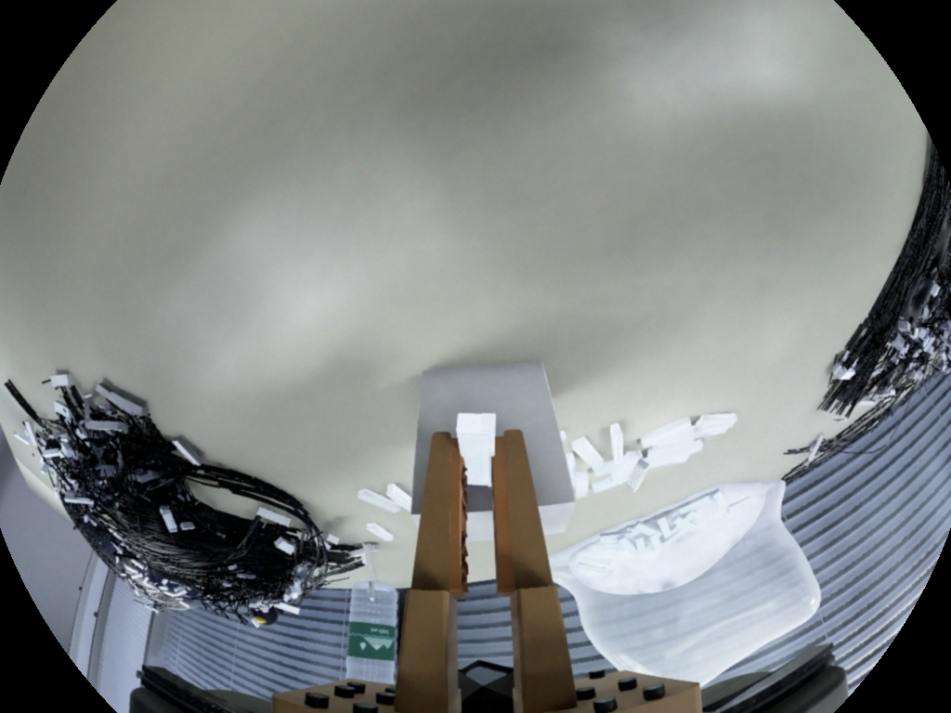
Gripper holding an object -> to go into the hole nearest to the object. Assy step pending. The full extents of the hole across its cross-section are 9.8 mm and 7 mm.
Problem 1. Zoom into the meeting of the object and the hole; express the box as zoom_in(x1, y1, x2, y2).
zoom_in(370, 360, 550, 540)
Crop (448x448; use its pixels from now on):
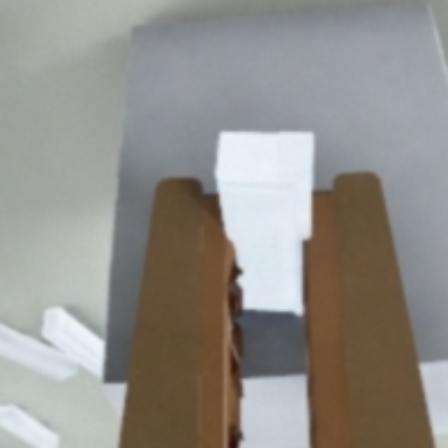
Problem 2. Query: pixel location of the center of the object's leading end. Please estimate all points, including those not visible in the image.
[274, 294]
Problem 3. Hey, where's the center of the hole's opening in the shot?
[258, 302]
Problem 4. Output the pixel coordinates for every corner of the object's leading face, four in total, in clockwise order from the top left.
[241, 272], [309, 275], [307, 316], [237, 312]
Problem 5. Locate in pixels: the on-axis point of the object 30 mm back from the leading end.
[265, 162]
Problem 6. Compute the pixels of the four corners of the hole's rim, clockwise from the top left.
[217, 279], [298, 274], [302, 324], [218, 330]
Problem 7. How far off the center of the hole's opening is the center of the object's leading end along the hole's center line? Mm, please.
7.7 mm
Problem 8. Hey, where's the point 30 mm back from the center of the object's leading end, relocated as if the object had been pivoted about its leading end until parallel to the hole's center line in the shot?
[252, 121]
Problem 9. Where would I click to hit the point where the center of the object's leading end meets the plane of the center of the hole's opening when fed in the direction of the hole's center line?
[278, 324]
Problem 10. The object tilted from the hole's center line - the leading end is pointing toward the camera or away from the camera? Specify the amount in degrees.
Away, 8°
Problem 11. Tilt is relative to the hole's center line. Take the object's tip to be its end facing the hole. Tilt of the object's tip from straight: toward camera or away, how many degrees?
Away, 8°
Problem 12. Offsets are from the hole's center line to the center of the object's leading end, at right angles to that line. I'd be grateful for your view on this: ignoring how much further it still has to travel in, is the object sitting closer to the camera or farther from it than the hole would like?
closer
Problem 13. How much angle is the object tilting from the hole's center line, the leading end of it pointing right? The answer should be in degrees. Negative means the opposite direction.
-1
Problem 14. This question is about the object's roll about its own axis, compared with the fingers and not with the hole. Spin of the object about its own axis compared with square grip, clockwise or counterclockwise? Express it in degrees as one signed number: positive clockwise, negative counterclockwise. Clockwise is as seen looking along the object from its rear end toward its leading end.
5
